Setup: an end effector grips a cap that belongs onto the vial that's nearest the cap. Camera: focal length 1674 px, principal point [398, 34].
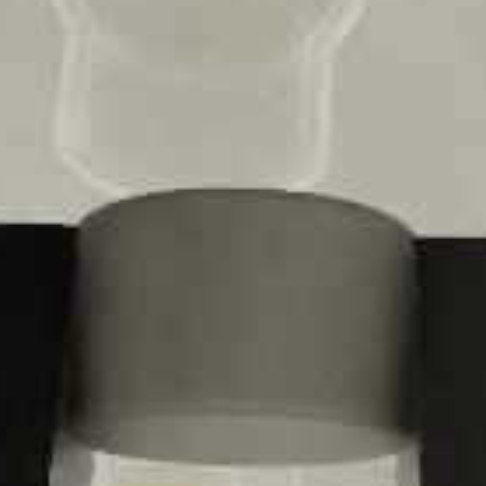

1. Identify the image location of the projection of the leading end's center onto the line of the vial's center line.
[188, 213]
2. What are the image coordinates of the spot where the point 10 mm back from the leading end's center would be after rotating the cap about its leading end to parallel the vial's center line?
[239, 394]
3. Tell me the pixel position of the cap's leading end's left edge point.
[72, 226]
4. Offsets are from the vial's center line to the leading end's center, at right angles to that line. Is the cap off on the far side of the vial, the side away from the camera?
Yes
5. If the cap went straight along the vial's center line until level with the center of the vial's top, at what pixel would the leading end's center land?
[249, 190]
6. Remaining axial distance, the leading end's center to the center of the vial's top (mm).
3.0 mm
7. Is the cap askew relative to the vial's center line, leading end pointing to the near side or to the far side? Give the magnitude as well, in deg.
Near side, 12 degrees
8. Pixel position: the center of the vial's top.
[191, 168]
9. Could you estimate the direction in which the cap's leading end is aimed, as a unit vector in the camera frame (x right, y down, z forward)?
[0.01, -0.92, 0.38]
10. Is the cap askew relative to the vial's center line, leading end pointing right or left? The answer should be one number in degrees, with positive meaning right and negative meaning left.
0
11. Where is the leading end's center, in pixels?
[247, 234]
